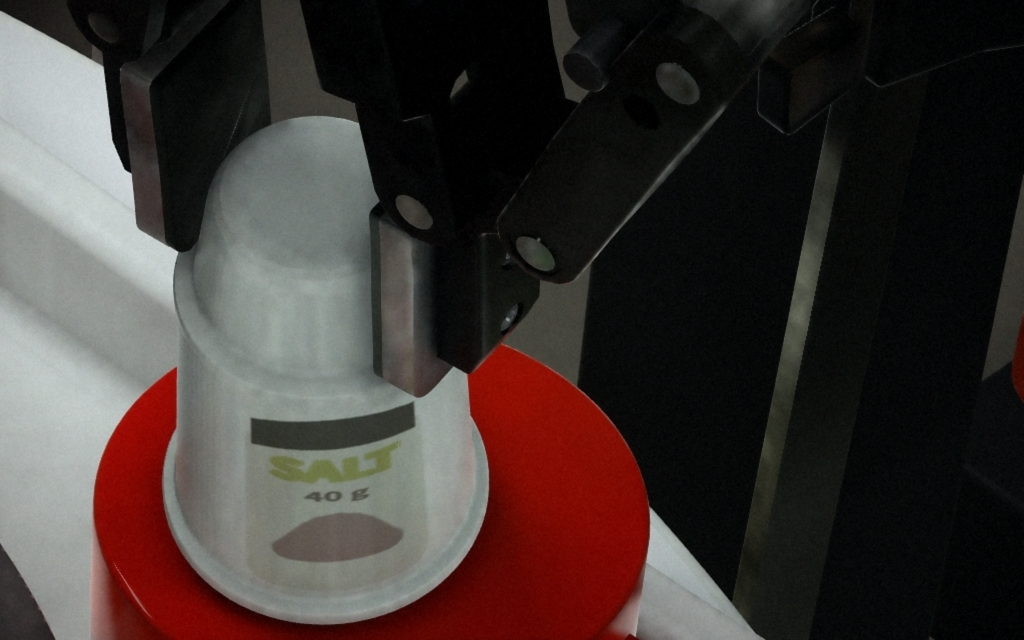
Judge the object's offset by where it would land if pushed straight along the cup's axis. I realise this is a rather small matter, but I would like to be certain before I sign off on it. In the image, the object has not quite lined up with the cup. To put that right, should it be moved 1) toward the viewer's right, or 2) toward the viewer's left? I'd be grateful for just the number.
1

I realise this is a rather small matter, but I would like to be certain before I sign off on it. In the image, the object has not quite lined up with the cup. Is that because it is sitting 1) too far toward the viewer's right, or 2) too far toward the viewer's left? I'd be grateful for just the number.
2

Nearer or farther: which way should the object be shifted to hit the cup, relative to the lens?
Farther

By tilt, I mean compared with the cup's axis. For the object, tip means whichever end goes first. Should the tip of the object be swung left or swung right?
It should be swung left.

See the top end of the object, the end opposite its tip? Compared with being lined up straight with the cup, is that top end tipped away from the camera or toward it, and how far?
Toward the camera, 13 degrees.

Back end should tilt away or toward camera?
away

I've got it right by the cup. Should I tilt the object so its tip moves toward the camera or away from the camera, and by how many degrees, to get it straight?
Tip toward the camera, 13°
